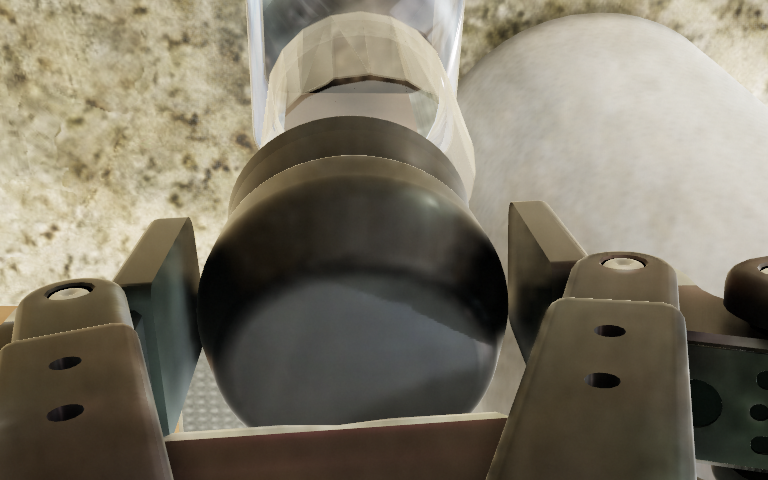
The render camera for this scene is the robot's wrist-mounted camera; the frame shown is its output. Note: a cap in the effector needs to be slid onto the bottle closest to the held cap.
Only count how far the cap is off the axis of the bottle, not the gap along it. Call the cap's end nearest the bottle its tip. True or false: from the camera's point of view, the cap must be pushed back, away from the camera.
False
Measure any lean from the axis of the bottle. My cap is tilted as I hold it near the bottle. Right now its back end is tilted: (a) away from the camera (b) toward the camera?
a
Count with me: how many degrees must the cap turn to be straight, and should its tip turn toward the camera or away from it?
2.0 degrees, away from the camera.
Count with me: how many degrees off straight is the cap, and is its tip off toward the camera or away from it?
2.0 degrees, toward the camera.
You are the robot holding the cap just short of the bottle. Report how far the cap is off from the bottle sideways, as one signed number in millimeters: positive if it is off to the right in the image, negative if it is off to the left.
-4.3 mm
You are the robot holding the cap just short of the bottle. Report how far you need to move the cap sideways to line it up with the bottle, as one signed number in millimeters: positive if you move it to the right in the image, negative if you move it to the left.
+4.3 mm
